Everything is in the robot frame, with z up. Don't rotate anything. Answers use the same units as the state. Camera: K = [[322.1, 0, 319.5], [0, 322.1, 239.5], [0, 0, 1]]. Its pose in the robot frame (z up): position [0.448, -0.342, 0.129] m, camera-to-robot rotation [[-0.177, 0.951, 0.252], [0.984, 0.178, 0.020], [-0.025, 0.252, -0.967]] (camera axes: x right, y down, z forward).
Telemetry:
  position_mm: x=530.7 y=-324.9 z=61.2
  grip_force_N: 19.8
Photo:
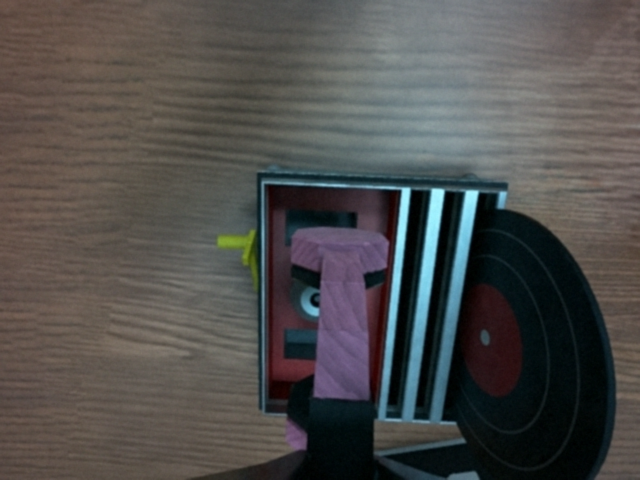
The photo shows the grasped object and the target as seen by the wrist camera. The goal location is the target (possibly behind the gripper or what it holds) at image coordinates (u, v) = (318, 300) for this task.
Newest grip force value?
19.8 N
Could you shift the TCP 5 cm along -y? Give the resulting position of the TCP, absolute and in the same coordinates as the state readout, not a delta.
x=530.7 y=-374.9 z=61.2
